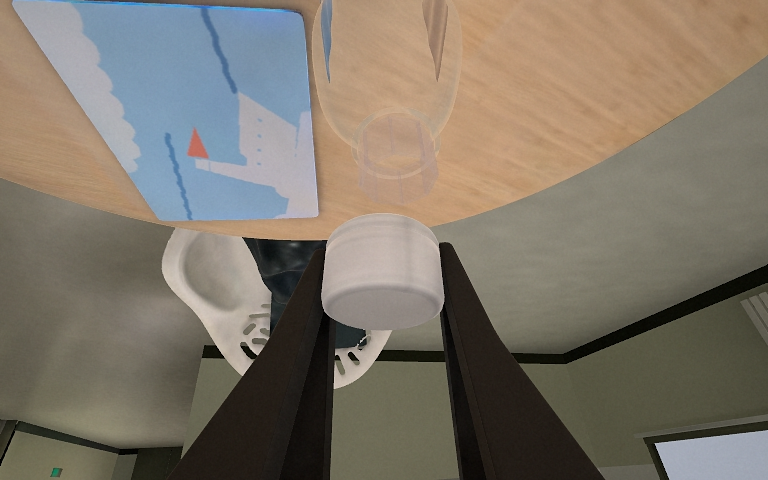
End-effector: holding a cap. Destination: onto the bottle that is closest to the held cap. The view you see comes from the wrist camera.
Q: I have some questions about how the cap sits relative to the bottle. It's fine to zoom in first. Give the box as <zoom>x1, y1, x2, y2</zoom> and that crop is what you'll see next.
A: <zoom>240, 100, 520, 380</zoom>
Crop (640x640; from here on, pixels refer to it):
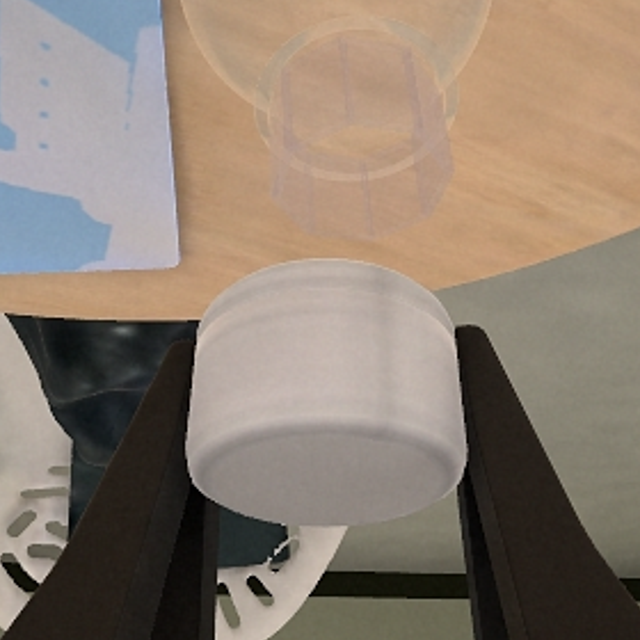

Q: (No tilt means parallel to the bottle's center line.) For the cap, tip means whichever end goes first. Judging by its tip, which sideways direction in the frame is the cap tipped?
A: Right

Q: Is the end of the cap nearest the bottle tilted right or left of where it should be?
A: right

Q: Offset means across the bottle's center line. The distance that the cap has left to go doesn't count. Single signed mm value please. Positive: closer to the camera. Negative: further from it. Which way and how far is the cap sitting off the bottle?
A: 2.1

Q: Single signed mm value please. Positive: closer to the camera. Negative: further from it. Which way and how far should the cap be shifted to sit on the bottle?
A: -2.1
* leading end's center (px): (325, 325)
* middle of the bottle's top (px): (361, 185)
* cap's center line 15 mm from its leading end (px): (326, 431)
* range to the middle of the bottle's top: 12.5 cm
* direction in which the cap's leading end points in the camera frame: [0.00, -0.84, 0.55]
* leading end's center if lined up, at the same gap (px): (377, 329)
